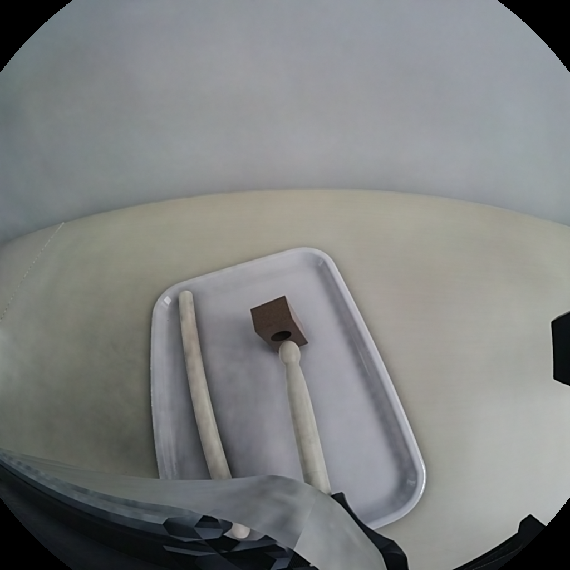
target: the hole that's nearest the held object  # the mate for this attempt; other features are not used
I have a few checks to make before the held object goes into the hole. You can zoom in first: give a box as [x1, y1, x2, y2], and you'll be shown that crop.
[210, 310, 320, 420]
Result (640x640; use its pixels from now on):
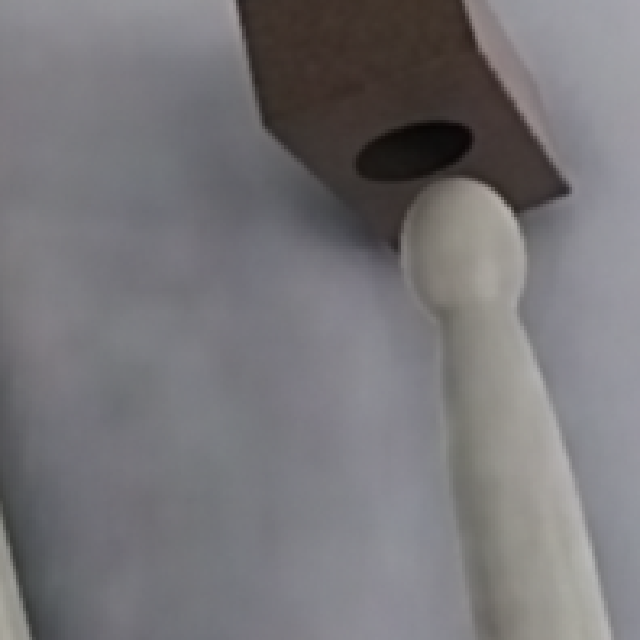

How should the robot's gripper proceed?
Tilt the held object's rear end 5° right, pivoting on its leading end. Move the held object 3.0 mm left and 3.1 mm to the far side. Then guide it straight in.

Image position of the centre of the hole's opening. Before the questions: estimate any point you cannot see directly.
(414, 152)

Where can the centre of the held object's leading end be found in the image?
(448, 182)

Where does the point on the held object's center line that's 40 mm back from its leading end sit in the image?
(513, 499)

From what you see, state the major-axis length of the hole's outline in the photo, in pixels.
123 px

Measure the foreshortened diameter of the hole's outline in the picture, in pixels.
54 px

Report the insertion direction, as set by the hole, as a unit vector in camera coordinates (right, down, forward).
[-0.25, -0.75, 0.61]

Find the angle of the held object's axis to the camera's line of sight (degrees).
65°

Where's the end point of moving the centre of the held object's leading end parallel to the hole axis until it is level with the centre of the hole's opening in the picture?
(434, 135)

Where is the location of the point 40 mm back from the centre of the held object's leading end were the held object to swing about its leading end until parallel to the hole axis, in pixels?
(541, 493)

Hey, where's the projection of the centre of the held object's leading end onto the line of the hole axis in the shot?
(427, 199)

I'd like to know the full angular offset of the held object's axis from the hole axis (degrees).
5°
